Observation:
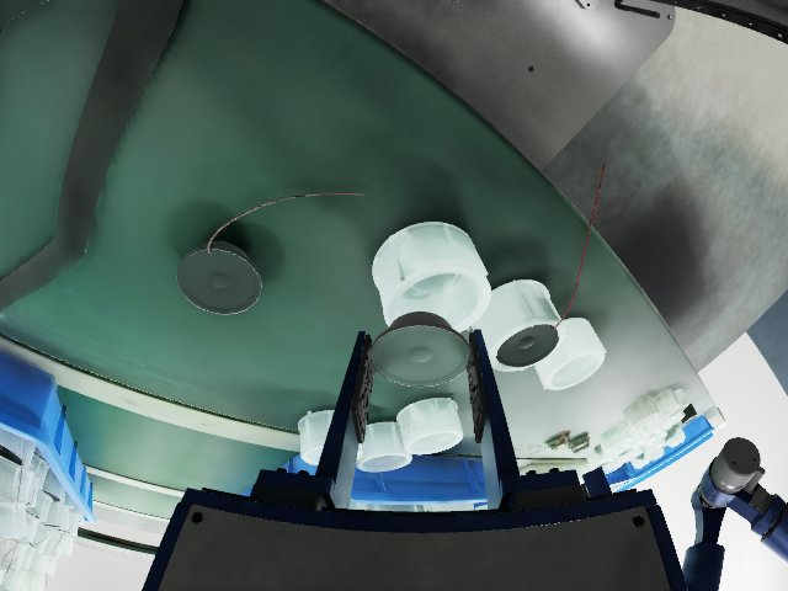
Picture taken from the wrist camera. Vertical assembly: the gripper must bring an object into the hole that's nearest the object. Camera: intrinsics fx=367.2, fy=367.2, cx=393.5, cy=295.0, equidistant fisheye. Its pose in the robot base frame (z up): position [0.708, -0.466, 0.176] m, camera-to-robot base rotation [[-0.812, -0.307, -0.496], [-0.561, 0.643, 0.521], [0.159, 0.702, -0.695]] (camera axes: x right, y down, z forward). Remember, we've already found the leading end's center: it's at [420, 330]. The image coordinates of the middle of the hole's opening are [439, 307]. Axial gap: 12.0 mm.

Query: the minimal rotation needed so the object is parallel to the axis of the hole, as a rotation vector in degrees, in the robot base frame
[5, -11, 0]
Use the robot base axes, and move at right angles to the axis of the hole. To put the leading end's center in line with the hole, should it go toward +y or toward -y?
-y
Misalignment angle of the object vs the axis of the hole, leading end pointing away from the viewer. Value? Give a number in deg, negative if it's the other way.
6
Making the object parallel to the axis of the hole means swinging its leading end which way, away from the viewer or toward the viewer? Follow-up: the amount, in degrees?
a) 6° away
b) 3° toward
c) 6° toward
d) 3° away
c
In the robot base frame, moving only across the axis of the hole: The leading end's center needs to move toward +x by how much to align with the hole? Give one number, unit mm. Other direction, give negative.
-8.8
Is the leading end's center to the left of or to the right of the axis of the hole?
left
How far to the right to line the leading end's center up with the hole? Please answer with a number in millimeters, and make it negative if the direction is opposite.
13.8
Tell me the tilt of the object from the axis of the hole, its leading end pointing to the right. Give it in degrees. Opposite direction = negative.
11
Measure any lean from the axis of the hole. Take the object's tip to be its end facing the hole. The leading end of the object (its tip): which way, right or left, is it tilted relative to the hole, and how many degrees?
Right, 11°
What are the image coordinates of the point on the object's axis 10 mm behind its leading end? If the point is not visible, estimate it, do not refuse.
[420, 345]
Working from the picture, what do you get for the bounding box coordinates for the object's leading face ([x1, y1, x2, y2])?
[389, 309, 450, 350]
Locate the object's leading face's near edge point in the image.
[413, 309]
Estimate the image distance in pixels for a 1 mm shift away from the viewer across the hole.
1.1
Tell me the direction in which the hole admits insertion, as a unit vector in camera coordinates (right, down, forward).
[-0.16, -0.70, 0.69]
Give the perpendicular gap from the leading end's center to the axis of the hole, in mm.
13.8
